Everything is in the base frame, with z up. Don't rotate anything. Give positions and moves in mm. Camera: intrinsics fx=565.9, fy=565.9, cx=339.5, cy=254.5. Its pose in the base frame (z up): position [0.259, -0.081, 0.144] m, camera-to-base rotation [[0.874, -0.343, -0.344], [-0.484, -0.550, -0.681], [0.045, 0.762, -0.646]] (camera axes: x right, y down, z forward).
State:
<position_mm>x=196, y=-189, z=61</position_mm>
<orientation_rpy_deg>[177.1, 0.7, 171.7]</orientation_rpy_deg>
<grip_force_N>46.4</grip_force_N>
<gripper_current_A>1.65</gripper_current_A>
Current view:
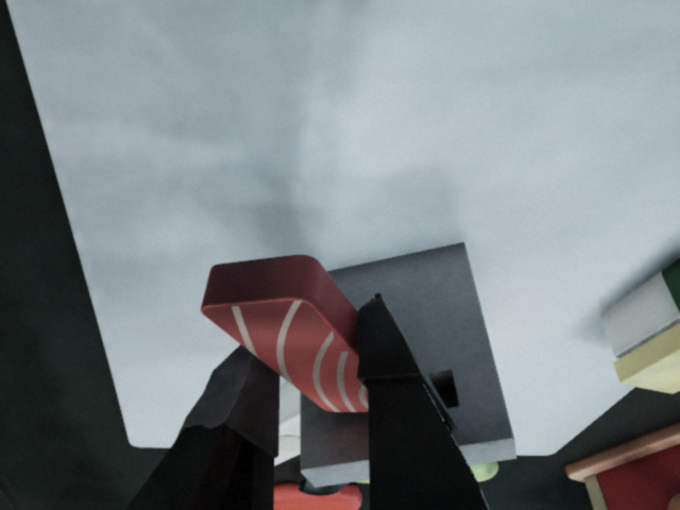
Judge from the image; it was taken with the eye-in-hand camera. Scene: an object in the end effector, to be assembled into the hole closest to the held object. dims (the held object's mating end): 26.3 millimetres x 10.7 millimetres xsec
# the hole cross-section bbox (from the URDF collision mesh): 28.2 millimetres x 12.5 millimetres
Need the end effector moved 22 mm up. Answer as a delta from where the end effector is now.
x=0, y=0, z=22
